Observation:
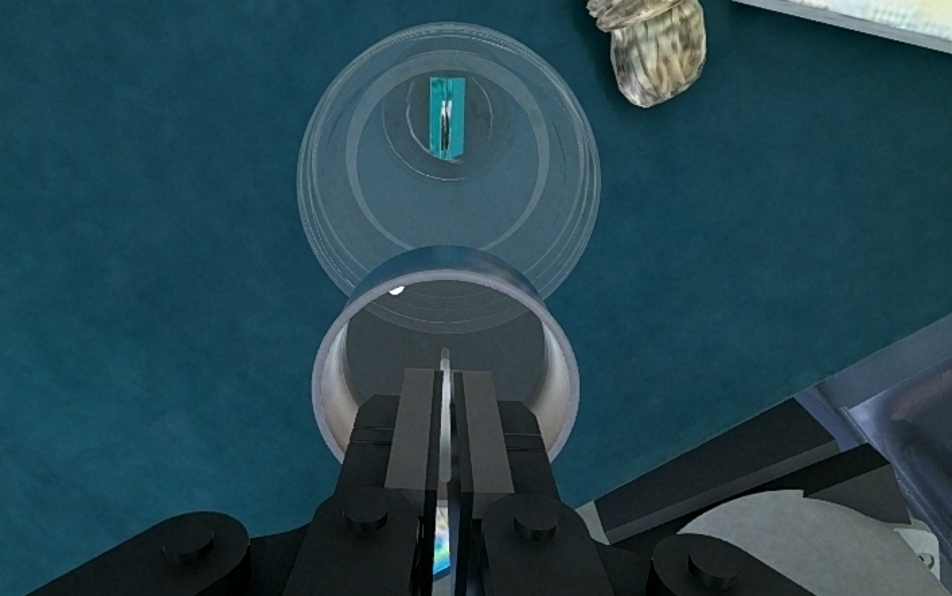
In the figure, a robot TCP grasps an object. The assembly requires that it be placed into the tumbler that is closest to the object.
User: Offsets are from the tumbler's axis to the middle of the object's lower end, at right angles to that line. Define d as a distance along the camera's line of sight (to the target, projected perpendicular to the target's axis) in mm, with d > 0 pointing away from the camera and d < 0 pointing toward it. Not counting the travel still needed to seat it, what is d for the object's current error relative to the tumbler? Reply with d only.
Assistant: 33.5
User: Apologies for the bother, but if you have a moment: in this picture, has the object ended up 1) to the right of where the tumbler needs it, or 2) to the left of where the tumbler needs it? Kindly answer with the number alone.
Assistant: 2
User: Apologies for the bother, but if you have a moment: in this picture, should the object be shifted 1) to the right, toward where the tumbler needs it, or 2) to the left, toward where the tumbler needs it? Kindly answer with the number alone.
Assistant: 1
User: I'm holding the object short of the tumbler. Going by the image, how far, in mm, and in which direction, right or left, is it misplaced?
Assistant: 0.8 mm, left
